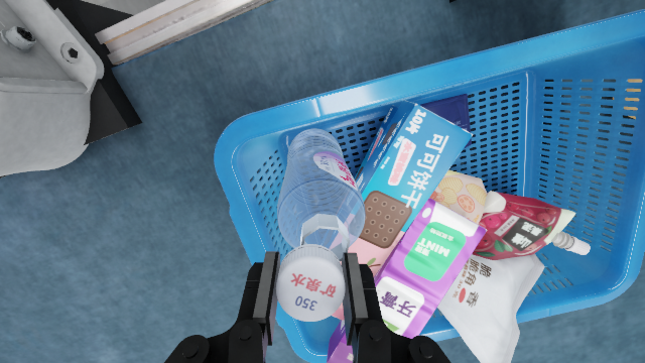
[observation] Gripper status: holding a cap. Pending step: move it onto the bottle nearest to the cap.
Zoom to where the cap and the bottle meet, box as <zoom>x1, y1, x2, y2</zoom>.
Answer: <zoom>250, 180, 390, 320</zoom>
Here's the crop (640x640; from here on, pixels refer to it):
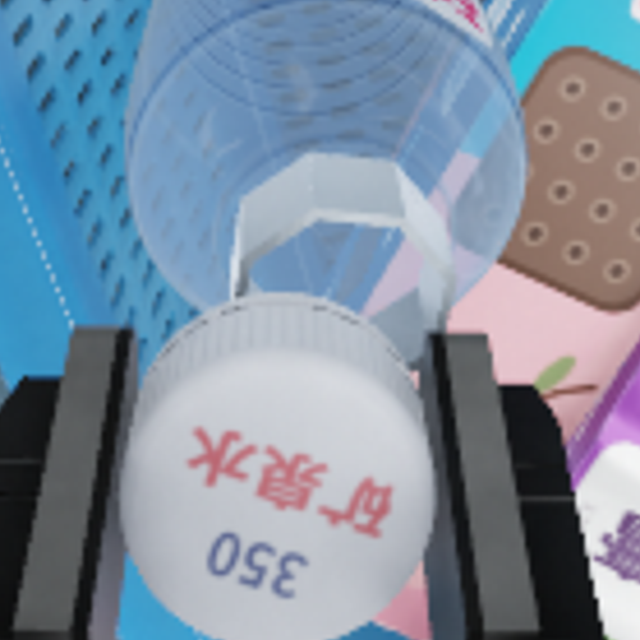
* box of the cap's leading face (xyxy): [134, 291, 422, 567]
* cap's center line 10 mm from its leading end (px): [278, 473]
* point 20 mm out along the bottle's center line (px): [354, 423]
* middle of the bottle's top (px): [342, 307]
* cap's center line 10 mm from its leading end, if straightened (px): [280, 495]
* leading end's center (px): [278, 431]
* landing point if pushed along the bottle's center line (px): [277, 381]
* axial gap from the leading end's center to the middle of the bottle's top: 9 mm

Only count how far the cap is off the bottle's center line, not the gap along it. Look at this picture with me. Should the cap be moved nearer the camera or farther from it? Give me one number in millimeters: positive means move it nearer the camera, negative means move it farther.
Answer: +10 mm

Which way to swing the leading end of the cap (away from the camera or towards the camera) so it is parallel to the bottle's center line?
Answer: towards

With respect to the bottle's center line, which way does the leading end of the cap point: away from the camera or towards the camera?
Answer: away
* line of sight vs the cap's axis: 25 deg
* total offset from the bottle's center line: 13 mm
